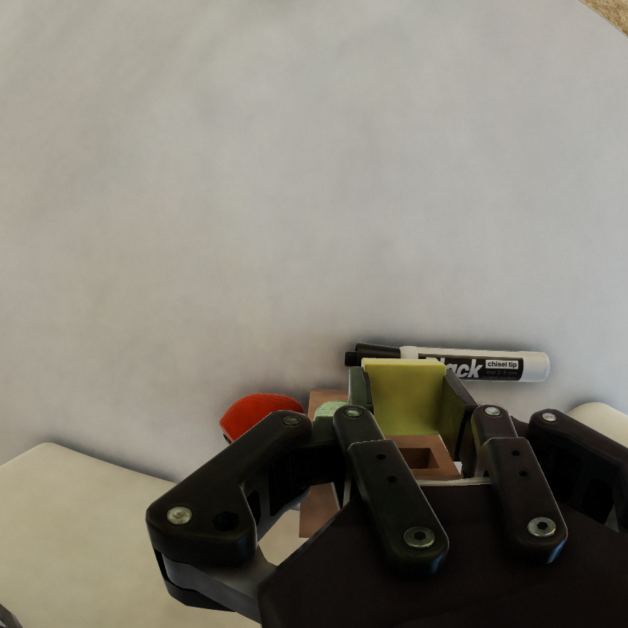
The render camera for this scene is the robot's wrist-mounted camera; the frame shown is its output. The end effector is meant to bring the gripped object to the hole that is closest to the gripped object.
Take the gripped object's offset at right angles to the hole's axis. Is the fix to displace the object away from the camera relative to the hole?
No
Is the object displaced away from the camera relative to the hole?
Yes
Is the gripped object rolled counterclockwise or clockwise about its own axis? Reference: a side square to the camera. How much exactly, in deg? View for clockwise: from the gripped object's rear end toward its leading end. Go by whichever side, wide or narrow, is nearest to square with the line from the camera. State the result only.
Counterclockwise, 11°
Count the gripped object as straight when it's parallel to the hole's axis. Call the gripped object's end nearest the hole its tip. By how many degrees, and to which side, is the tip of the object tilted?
2° to the right
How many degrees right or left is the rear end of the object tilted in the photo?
2° left.
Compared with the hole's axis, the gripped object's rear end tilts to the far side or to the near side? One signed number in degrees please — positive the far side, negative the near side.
7
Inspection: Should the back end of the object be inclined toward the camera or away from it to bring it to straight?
The back end should be inclined 7° toward the camera.
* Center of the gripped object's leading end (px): [398, 429]
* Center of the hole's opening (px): [394, 457]
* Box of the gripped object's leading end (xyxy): [358, 423, 441, 435]
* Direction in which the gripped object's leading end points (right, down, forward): [-0.03, 1.00, 0.02]
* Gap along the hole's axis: 10 mm
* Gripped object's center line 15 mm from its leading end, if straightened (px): [402, 395]
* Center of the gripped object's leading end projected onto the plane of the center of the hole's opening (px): [395, 451]
